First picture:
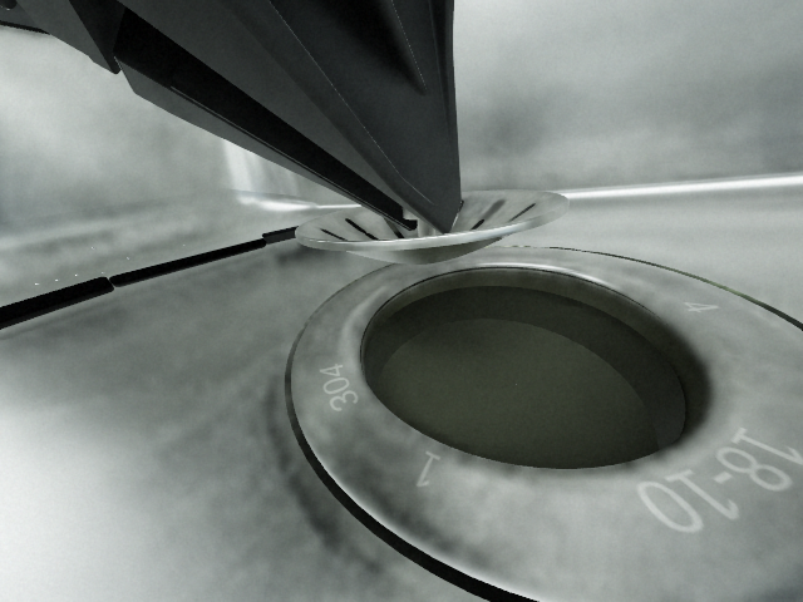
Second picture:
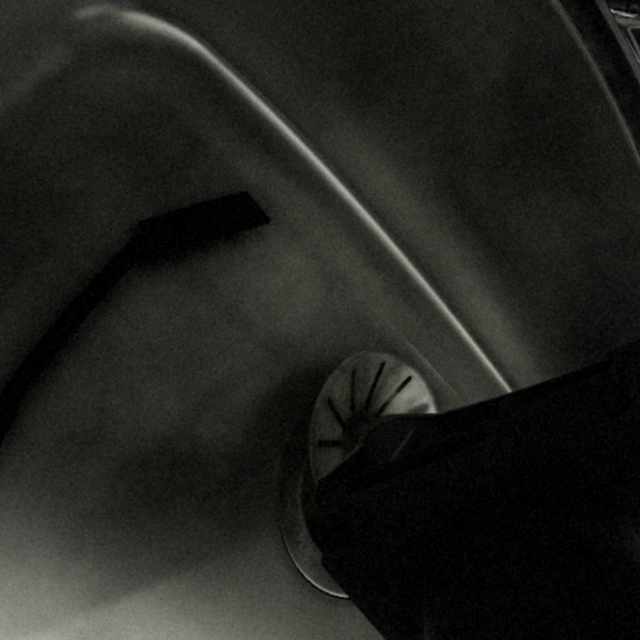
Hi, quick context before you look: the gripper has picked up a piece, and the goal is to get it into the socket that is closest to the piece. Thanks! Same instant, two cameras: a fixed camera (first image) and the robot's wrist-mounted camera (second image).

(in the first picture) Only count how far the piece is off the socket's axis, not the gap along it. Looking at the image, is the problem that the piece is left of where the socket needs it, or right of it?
It's left of it.
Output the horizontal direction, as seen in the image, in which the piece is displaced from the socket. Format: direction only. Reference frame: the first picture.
left
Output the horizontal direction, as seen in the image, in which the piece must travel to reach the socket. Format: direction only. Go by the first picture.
right
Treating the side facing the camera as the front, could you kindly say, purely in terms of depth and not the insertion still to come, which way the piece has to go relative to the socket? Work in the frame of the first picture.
Toward the front
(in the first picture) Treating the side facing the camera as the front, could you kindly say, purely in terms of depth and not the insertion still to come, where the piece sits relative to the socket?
Behind it
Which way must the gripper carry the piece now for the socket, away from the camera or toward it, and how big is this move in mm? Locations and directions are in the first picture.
Toward the camera, 22 mm.
